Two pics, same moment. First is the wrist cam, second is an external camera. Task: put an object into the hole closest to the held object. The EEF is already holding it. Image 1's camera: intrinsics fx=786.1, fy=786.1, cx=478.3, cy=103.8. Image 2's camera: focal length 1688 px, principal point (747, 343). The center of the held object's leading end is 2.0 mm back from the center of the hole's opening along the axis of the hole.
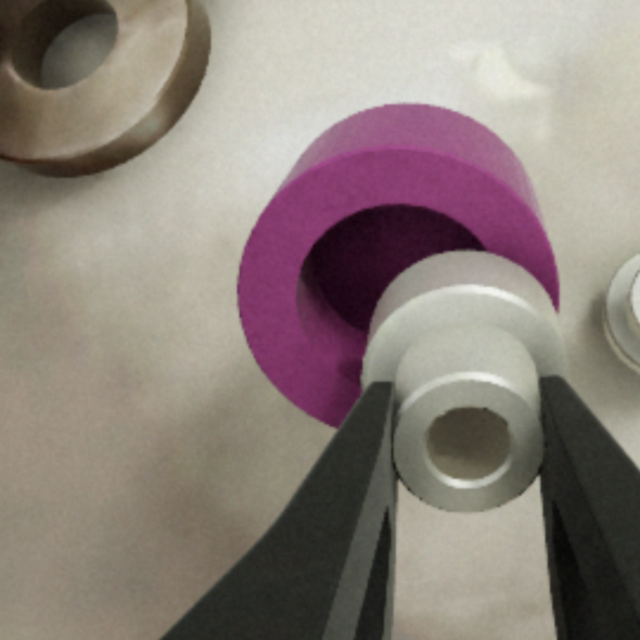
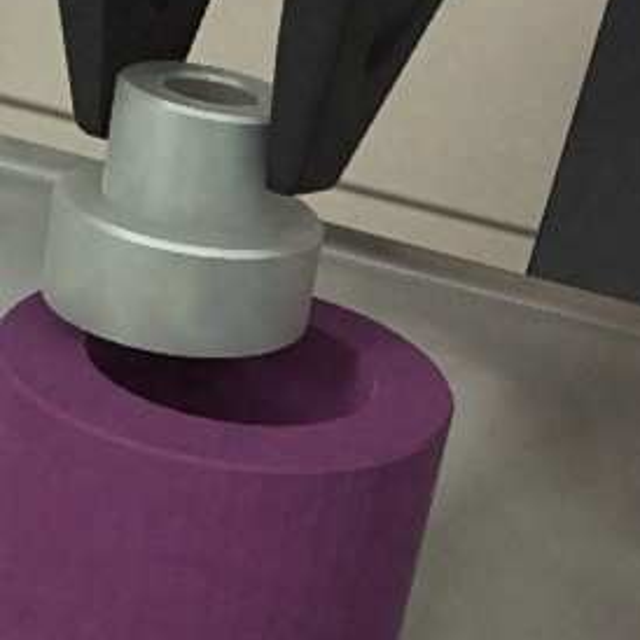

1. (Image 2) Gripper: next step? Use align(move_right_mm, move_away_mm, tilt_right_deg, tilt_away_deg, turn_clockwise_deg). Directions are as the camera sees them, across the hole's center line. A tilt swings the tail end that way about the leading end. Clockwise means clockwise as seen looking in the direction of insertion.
align(7.3, -8.9, 1, 0, 0)
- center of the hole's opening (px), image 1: (399, 301)
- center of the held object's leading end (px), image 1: (464, 338)
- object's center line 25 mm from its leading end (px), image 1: (468, 442)
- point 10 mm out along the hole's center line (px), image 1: (394, 334)
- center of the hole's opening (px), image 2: (235, 360)
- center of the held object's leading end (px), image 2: (177, 302)
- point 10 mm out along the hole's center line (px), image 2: (250, 279)
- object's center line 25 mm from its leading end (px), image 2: (210, 97)
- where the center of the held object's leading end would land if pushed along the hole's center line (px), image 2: (175, 318)
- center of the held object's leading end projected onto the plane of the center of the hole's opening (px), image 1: (464, 332)
